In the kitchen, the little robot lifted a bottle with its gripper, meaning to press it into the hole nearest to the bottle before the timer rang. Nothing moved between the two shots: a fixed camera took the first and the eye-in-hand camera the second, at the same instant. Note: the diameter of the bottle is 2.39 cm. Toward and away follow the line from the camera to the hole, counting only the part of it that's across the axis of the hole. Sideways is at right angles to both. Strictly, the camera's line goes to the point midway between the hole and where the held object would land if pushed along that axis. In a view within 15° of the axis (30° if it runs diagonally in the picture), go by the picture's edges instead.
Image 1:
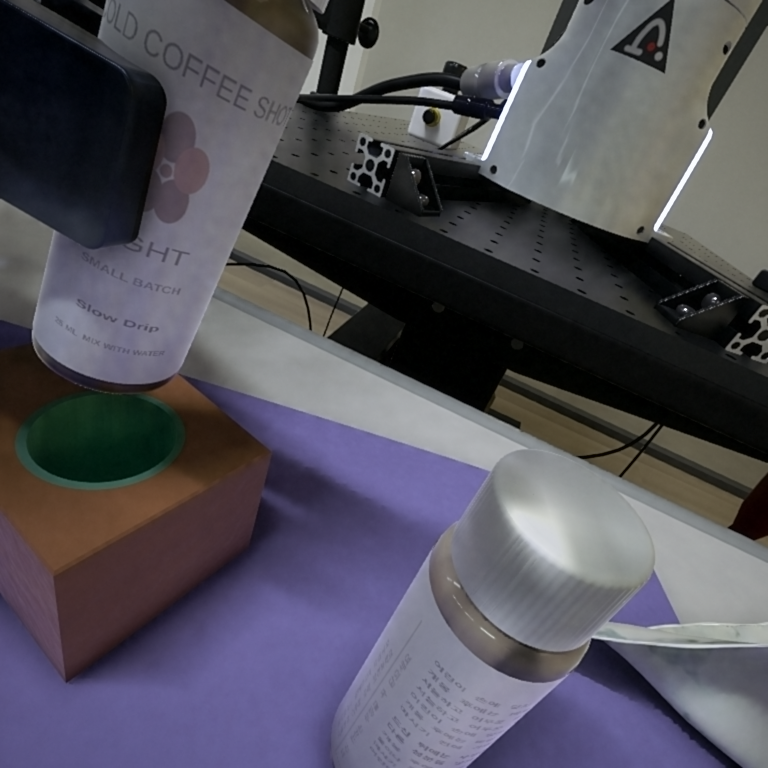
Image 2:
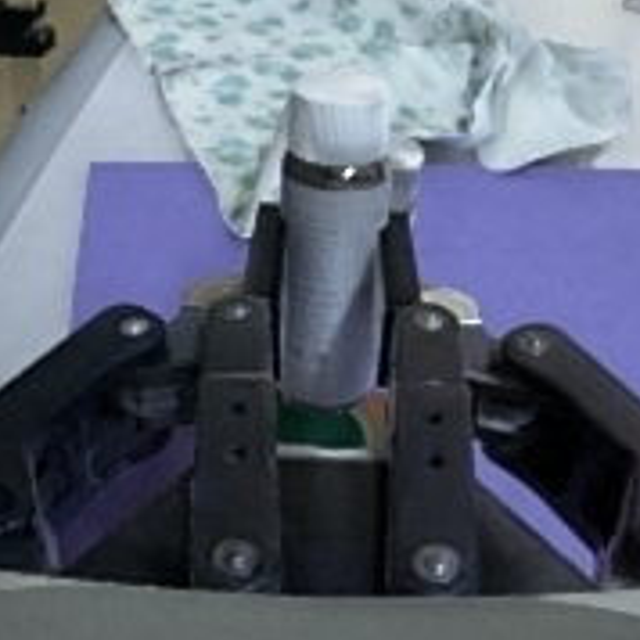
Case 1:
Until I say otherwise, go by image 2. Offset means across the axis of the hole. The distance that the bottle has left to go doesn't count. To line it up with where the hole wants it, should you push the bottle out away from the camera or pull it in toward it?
Pull in
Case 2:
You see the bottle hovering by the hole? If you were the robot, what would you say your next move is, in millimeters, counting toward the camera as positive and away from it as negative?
+0.6 mm
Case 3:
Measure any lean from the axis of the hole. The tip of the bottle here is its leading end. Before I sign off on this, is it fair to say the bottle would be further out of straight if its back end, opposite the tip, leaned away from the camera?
Yes
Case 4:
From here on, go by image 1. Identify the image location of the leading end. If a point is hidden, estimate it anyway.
[109, 354]
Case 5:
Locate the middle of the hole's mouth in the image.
[107, 433]
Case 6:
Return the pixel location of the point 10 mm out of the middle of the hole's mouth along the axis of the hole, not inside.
[106, 396]
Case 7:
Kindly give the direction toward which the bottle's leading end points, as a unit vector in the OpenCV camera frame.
[-0.52, 0.73, 0.45]
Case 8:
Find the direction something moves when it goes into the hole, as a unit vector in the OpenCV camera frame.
[-0.31, 0.80, 0.52]
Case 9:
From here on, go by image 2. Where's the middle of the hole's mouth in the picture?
[316, 436]
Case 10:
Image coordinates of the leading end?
[325, 387]
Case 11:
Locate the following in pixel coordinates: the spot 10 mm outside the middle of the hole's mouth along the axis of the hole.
[320, 414]
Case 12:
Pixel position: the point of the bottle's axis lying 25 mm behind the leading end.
[329, 302]
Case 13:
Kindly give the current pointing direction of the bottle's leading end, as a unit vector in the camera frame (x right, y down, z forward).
[-0.06, 0.89, 0.44]
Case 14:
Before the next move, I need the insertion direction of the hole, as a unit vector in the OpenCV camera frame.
[-0.16, 0.77, 0.62]
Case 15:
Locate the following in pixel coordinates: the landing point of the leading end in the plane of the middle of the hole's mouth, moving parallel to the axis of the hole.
[315, 434]
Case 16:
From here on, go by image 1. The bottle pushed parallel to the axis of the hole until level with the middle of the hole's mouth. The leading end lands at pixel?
[110, 434]
